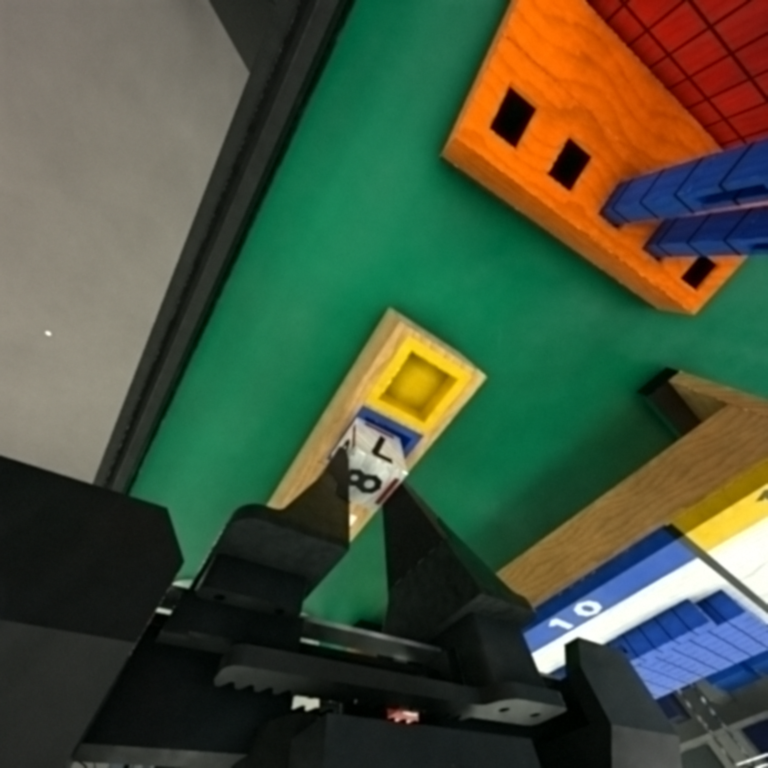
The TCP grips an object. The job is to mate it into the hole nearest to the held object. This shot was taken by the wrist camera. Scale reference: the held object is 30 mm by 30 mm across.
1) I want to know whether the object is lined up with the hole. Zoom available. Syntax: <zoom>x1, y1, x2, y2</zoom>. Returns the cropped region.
<zoom>290, 360, 460, 530</zoom>
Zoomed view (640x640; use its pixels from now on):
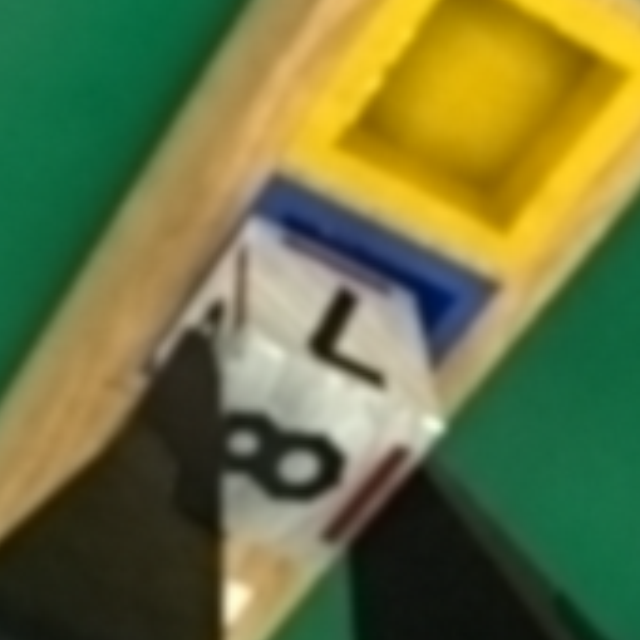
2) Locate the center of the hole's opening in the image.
[320, 328]
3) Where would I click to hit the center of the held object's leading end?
[285, 323]
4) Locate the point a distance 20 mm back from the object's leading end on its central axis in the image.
[287, 410]
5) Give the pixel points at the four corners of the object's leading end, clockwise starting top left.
[253, 213], [414, 295], [314, 421], [157, 351]
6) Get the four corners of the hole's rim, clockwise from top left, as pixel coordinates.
[286, 213], [456, 296], [351, 430], [185, 361]
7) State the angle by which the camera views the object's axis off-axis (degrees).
37
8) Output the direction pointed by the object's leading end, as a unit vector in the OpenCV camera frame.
[-0.08, -0.40, 0.91]
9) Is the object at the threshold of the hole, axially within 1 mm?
yes
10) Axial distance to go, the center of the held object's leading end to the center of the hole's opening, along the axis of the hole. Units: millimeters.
1.0 mm
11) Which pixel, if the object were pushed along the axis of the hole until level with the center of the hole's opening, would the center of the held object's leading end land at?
[285, 319]
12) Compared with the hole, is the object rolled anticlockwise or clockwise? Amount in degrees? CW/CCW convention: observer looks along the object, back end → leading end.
1 deg clockwise
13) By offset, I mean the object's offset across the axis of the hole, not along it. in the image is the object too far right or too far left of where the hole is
too far left
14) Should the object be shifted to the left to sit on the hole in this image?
No
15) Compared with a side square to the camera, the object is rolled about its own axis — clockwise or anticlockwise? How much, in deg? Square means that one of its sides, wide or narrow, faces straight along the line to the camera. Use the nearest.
33 deg clockwise
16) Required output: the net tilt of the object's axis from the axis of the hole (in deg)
1
